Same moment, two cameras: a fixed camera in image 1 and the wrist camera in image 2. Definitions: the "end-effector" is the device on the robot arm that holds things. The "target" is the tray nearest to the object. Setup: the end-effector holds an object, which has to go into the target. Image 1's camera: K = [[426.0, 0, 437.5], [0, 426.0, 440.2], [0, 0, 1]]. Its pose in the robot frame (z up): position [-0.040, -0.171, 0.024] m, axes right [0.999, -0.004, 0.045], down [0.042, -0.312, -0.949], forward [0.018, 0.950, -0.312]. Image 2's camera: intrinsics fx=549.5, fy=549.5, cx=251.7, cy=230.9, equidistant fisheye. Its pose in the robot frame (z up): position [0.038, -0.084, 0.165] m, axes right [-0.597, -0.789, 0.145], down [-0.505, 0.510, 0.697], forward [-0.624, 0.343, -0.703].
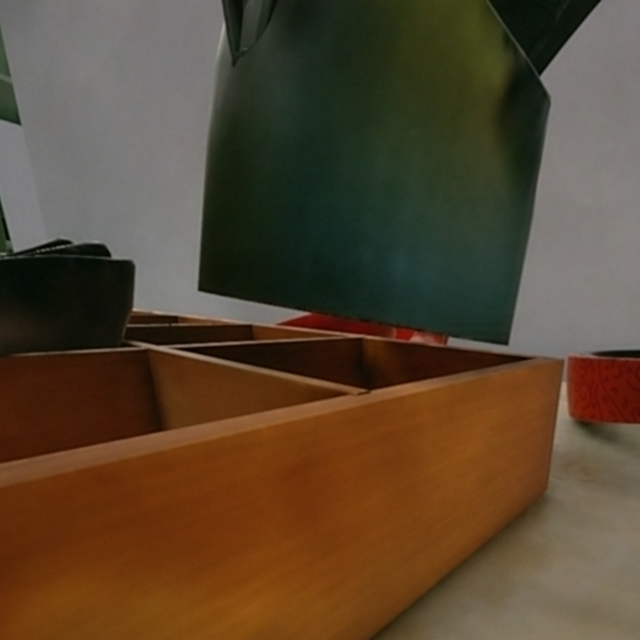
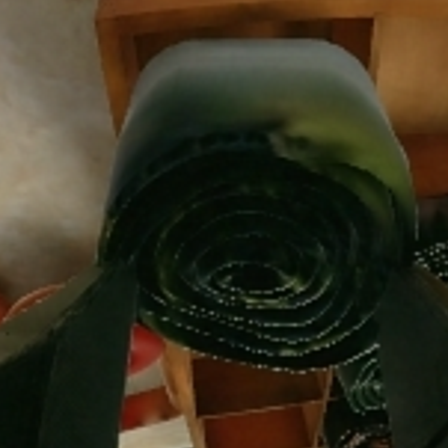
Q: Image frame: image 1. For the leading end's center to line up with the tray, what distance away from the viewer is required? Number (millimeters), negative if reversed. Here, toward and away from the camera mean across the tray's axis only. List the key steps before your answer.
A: Image 1: leading end at [363, 323], tray at [362, 353]
Image 2: leading end at [254, 145], tray at [252, 130]
Let g be the gap along the axis, d the offset away from image 1's camera, and s the offset to the right in image 1
s ≈ 0.4 mm
In image 1 it looks 9.0 mm out along the axis: 0.99 g + 0.12 d = 9.0
In image 2 it looks -0.8 mm across the axis (right is positive): -0.83 d - 0.56 s = -0.8
Solving: g = 9.0 mm, d = 0.7 mm
=> -0.7
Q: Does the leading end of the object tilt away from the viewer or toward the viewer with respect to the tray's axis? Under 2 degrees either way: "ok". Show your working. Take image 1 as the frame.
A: If it were straight, the object would be seen about 87° from end-on
It's seen about 91° from end-on
Its tail end leans 91 - 87 = 4° away from the viewer, so its leading end points toward the viewer
=> Toward
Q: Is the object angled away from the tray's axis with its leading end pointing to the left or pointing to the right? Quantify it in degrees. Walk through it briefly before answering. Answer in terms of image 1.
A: Leading end at [363, 323]
50 mm back along its center line: [387, 142]
If it were straight, that would be at [362, 131]
The difference has a component of 25.6 px to the right
At about 3.69 px/mm, that's 25.6 / 3.69 = 6.9 mm
Its tail end leans asin(6.9 / 50) = 8° that way, so its leading end points to the left
=> Left, 8 degrees
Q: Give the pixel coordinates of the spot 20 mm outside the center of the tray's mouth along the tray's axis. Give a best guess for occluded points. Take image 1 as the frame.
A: [362, 285]
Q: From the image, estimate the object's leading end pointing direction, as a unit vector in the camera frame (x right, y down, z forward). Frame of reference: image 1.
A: [-0.17, 0.96, 0.21]
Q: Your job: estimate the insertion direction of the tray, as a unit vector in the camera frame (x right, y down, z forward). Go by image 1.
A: [-0.05, 0.95, 0.31]
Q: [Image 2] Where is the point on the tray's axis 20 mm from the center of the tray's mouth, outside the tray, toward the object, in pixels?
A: [261, 164]
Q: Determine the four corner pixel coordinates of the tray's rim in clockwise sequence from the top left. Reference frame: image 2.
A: [118, 36], [374, 16], [352, 204], [153, 227]
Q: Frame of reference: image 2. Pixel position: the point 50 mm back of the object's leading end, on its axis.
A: [252, 250]
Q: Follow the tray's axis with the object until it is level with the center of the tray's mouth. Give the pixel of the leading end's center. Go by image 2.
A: [250, 131]
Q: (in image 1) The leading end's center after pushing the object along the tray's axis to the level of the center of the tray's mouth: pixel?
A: [363, 353]
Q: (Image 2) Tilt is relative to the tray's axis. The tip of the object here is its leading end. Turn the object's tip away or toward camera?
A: toward
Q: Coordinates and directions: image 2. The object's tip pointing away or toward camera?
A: away
